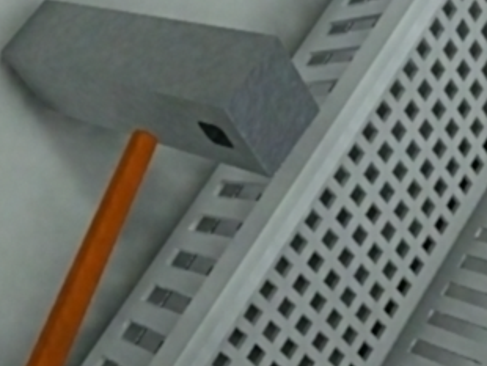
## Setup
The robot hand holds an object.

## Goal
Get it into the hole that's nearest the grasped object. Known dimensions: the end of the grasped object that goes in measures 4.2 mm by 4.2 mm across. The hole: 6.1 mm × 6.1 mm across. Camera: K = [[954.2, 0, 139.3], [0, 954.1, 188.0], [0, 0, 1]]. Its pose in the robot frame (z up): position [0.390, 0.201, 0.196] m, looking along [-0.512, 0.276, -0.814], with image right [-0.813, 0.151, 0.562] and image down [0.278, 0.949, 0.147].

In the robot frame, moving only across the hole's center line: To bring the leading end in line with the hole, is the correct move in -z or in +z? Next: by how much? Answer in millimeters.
+z, 7.8 mm

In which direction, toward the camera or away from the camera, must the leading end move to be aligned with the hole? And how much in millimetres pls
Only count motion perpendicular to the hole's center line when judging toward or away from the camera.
Toward, 3.3 mm

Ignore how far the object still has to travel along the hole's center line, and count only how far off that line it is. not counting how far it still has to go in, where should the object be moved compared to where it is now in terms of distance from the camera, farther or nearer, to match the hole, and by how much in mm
nearer, 3.3 mm

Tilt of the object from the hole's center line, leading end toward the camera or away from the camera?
Toward

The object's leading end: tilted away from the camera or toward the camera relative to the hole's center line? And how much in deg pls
Toward, 8°

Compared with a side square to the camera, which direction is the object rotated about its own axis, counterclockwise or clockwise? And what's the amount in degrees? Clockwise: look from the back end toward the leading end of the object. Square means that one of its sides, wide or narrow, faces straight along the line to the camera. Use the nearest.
Can't tell exactly from this view: probably between 38° clockwise and 8° clockwise. A closer look or another angle would help.

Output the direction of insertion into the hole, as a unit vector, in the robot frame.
[-0.83, -0.56, 0.00]

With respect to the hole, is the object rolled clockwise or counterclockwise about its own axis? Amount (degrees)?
Unclear from this view: probably between 5° clockwise and 25° counterclockwise. I'd look again from closer, or from another side.

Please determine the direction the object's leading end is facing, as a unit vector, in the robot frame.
[-0.64, -0.77, -0.02]

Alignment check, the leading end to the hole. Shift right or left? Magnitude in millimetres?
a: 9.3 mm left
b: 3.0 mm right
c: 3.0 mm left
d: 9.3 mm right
d

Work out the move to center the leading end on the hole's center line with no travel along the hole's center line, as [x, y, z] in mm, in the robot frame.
[-3.4, 5.0, 7.8]

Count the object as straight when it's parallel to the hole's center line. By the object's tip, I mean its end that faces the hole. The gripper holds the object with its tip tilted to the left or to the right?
The tip is tilted to the left.

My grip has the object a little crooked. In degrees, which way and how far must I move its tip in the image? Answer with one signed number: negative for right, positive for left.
-14°

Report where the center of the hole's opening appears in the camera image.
[215, 134]

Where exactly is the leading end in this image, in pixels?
[146, 133]

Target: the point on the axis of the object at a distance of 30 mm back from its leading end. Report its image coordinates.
[74, 298]

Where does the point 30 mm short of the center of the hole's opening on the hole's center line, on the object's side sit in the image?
[108, 277]

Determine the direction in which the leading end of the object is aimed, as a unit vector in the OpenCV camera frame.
[0.40, -0.91, 0.13]

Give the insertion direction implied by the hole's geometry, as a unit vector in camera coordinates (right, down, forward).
[0.59, -0.77, 0.27]

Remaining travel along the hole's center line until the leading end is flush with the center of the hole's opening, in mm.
6.1 mm

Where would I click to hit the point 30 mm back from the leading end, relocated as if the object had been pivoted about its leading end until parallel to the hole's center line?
[36, 274]

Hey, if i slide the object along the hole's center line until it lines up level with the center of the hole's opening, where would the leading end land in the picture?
[167, 106]
